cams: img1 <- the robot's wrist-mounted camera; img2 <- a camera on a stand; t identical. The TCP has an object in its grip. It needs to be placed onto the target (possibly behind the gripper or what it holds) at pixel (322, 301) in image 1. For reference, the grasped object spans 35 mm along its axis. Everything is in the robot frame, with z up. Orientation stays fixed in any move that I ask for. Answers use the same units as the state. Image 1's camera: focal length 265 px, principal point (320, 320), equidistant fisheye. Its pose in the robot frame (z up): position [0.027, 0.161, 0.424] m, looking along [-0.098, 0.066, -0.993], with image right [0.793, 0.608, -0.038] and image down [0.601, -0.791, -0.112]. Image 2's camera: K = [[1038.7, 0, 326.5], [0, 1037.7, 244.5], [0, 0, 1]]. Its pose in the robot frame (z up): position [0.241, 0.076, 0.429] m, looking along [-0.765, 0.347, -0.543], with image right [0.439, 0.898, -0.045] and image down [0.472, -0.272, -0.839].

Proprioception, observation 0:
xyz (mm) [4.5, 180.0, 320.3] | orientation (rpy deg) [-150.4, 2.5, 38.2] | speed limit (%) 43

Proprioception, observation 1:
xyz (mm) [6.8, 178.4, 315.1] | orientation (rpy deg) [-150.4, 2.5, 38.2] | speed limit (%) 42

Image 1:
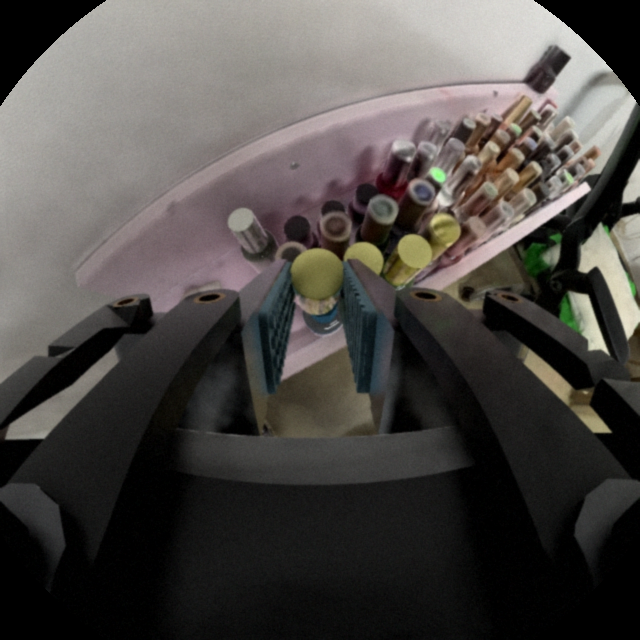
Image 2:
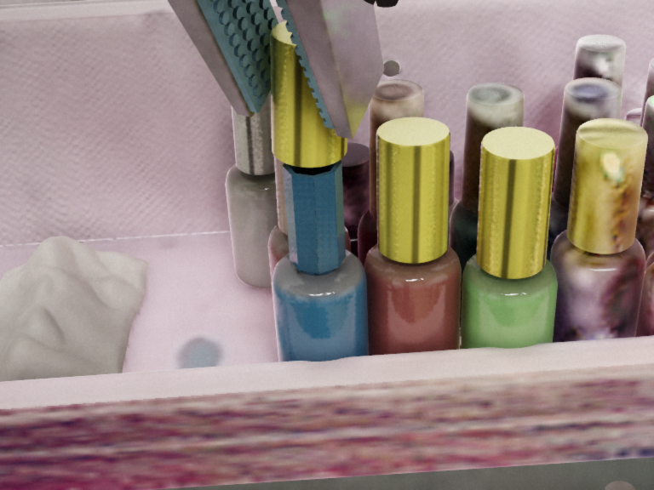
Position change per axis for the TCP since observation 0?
[2.3, -1.6, -5.2]
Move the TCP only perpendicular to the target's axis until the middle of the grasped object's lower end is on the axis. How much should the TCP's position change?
[4.0, -1.2, 0.0]
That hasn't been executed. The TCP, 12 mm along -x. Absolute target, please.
[-5.2, 178.4, 315.1]
